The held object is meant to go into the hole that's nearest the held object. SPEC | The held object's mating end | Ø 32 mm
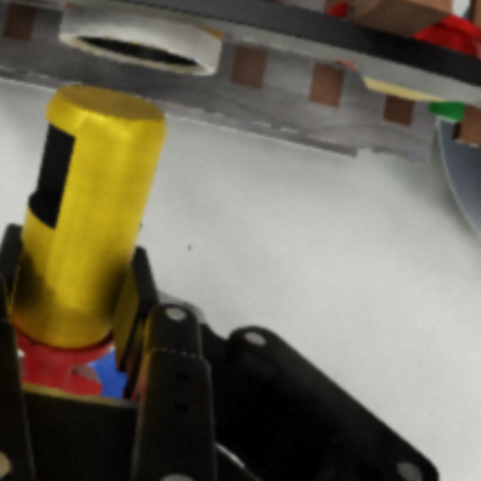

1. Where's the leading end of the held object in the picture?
(111, 101)

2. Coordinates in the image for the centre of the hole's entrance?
(137, 53)

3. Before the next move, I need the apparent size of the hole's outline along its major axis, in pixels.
137

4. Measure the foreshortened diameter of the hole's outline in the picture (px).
17

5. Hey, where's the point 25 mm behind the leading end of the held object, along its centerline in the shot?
(90, 189)

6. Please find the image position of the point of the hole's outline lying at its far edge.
(134, 61)

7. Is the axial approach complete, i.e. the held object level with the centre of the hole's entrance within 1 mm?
no

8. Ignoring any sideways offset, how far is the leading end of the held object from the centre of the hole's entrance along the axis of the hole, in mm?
13.3 mm

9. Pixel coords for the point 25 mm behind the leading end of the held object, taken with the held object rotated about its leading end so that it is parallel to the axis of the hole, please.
(90, 196)

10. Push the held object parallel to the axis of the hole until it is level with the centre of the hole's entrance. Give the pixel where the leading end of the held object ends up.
(122, 51)

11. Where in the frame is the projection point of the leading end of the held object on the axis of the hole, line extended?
(126, 104)

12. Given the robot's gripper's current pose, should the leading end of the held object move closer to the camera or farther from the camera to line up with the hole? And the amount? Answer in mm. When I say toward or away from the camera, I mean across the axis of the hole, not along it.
Can't tell exactly from this view: somewhere between 8.0 mm closer and 12.0 mm farther. I'd look again from closer, or from another side.

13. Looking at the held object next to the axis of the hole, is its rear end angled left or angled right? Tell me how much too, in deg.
1° left

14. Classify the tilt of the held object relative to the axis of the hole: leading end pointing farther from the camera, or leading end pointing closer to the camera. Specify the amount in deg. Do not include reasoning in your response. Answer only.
15° closer
